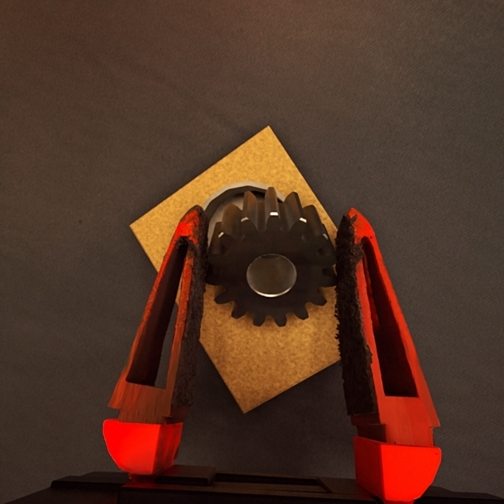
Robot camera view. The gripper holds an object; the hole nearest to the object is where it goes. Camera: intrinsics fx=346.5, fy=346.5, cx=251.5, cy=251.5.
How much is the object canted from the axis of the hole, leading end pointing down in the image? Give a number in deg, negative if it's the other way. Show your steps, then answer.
Leading end at (269, 240)
20 mm back along its center line: (271, 267)
If it were straight, that would be at (261, 240)
The difference has a component of 27.5 px down in the image
At about 3.07 px/mm, that's 27.5 / 3.07 = 9.0 mm
Its rear end leans asin(9.0 / 20) = 27° that way, so its leading end points up in the image
=> -27
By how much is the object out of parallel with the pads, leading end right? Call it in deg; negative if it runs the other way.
0
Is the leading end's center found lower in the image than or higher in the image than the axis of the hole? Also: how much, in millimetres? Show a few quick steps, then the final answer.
Leading end at (269, 240), hole at (245, 237)
Gap along the axis ≈ 13.2 mm
Pushed straight in, it lands at (273, 240)
Its miss has a component of 3.7 px down in the image
Scale that way ≈ 2.38 px/mm
Offset = 3.7 / 2.38 = 1.6 mm
=> lower, 1.6 mm
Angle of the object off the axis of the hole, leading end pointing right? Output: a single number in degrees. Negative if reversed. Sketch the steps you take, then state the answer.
Leading end at (269, 240)
20 mm back along its center line: (271, 267)
If it were straight, that would be at (261, 240)
The difference has a component of 8.7 px right
At about 3.04 px/mm, that's 8.7 / 3.04 = 2.9 mm
Its rear end leans asin(2.9 / 20) = 8° that way, so its leading end points left
=> -8
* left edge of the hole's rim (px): (196, 237)
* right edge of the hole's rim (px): (297, 237)
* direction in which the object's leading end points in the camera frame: [0.02, -0.47, 0.88]
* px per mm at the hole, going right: 2.3
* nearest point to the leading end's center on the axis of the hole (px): (239, 236)
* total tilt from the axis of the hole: 28°
